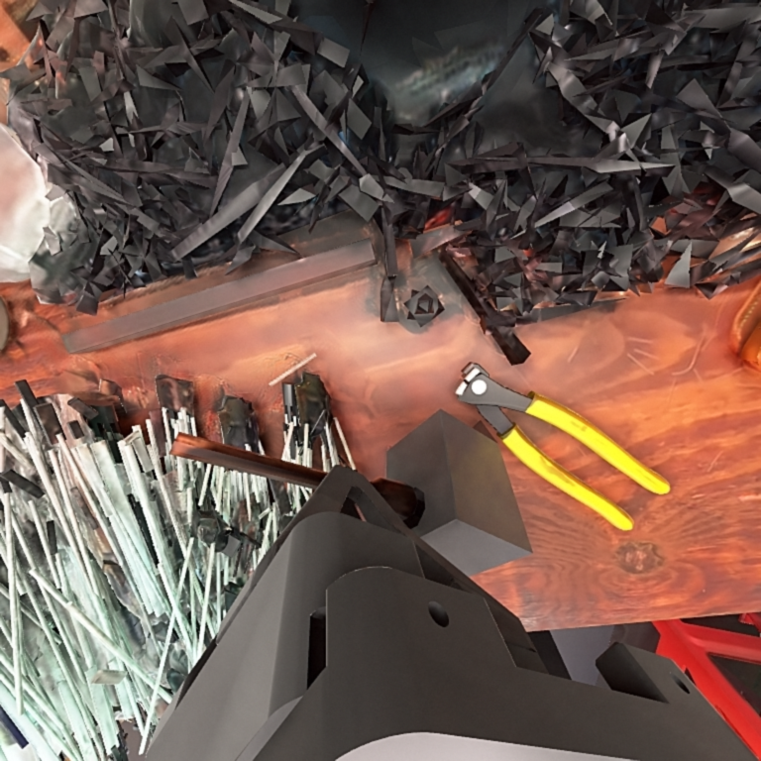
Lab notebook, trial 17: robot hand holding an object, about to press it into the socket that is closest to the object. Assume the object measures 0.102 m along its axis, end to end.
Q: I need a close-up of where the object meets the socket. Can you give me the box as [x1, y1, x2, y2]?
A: [280, 400, 440, 560]
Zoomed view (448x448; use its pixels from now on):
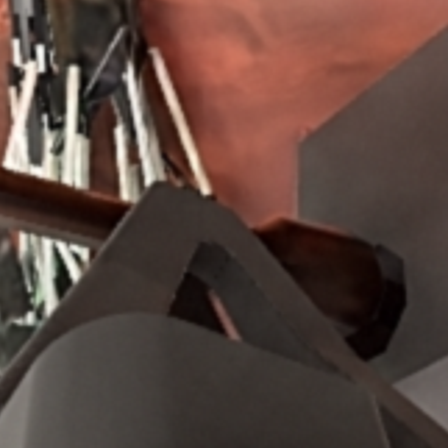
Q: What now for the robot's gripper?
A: Swing the object's rear end 7° toward the top of the picture and 3° further from the camera, pivoting on its leading end. Move the object 1.8 mm toward the bottom of the picture. Then guide it straight in.
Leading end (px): (362, 289)
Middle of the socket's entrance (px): (367, 303)
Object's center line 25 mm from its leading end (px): (240, 258)
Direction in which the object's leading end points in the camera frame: [0.81, 0.37, 0.45]
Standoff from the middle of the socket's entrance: 1.4 mm
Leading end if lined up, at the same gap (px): (360, 301)
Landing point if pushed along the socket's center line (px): (369, 292)
